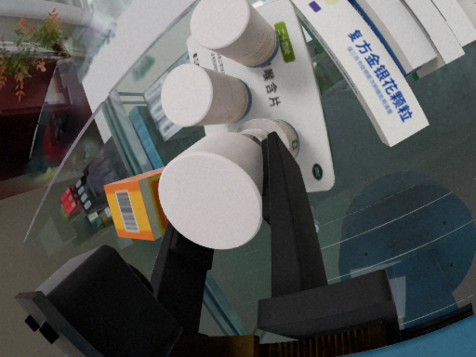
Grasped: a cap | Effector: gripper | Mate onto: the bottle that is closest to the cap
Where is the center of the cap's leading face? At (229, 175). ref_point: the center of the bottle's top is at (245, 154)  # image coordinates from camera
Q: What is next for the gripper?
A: Tilt the cap's back end 14 degrees up in the image and 3 degrees away from the camera, pivoting on its leading end. Shift the cap 6.7 mm up in the image and 3.5 mm away from the camera. Then slide it straight on.
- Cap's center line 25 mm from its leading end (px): (207, 204)
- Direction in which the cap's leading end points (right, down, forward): [0.27, -0.42, 0.87]
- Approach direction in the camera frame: [0.41, -0.23, 0.88]
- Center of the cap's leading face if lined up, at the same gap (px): (216, 164)
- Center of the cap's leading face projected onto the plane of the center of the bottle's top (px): (255, 162)
